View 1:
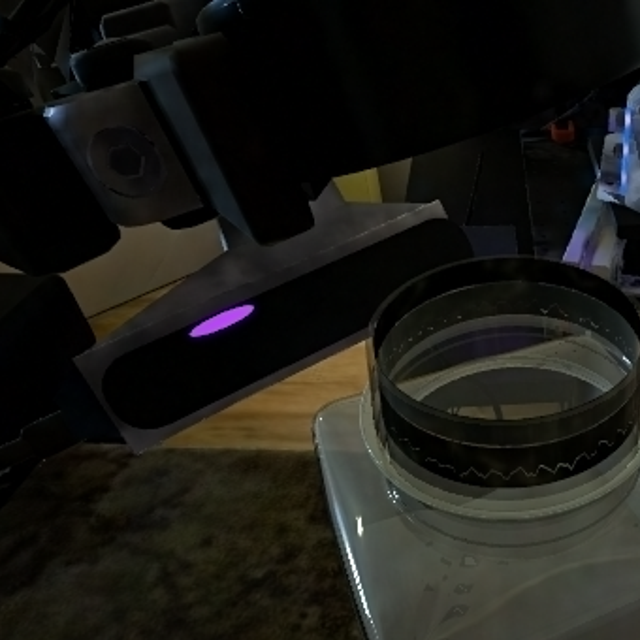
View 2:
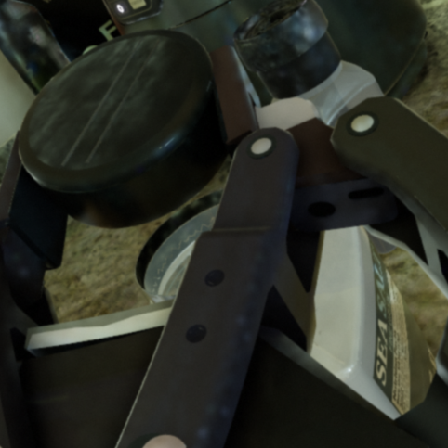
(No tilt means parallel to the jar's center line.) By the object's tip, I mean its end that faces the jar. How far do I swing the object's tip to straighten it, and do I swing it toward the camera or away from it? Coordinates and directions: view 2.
20°, toward the camera
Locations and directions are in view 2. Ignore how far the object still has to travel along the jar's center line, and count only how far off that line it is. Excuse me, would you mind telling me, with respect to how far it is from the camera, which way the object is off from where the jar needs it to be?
Too near the camera
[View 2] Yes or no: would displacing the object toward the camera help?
No
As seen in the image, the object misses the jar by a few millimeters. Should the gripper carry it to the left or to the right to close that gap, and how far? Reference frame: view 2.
To the left, 2.4 mm
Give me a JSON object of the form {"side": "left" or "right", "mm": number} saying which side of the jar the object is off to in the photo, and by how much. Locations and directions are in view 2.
{"side": "right", "mm": 2.4}
